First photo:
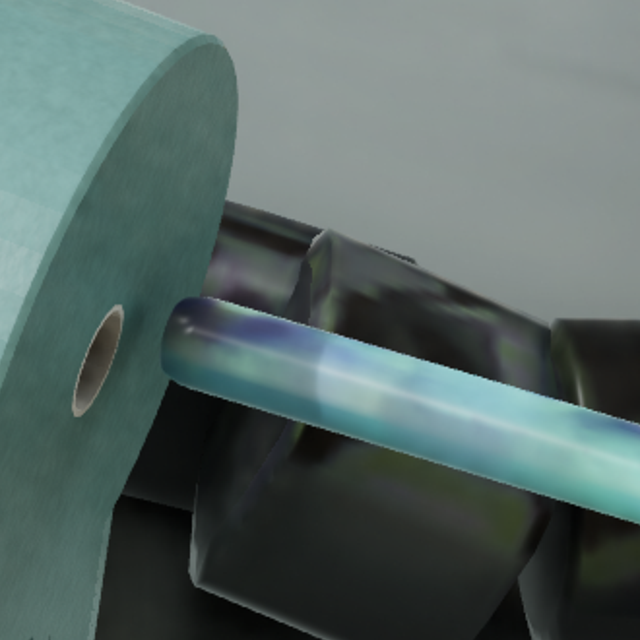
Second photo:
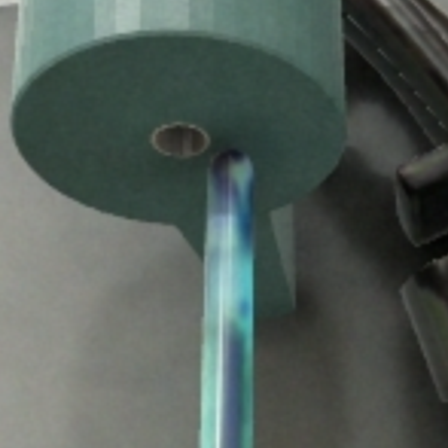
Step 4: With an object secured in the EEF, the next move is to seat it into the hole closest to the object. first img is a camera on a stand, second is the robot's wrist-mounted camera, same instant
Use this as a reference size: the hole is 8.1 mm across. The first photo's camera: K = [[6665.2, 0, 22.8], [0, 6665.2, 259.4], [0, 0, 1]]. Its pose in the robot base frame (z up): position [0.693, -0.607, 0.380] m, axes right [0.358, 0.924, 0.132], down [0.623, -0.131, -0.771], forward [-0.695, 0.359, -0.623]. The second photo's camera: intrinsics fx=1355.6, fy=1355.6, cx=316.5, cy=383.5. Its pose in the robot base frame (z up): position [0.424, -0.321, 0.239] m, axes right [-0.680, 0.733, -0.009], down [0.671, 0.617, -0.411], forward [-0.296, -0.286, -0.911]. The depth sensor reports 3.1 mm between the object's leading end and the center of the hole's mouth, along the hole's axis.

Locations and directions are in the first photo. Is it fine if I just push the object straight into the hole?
Not yet. Tilt the object's rear end 4 degrees toward the bottom of the picture and 4 degrees away from the viewer, pivoting on its leading end. Shift the object 3.9 mm toward the bottom of the picture and 6.9 mm toward the viewer. Then guide it straight in.
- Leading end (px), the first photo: (172, 334)
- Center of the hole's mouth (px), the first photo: (98, 360)
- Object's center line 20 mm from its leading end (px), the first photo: (414, 407)
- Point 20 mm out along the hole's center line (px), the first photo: (339, 456)
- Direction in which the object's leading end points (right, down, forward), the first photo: [-0.91, -0.27, 0.32]
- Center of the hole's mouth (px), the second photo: (180, 140)
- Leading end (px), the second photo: (230, 160)
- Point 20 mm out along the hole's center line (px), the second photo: (178, 251)
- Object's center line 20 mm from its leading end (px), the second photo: (229, 264)
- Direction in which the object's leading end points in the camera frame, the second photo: [-0.02, -0.86, 0.51]
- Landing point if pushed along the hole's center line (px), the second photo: (230, 144)
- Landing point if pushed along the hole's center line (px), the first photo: (136, 320)
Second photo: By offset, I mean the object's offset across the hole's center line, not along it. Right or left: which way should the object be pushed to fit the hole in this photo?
It should be pushed to the left.
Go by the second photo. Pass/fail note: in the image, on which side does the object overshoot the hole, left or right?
Right
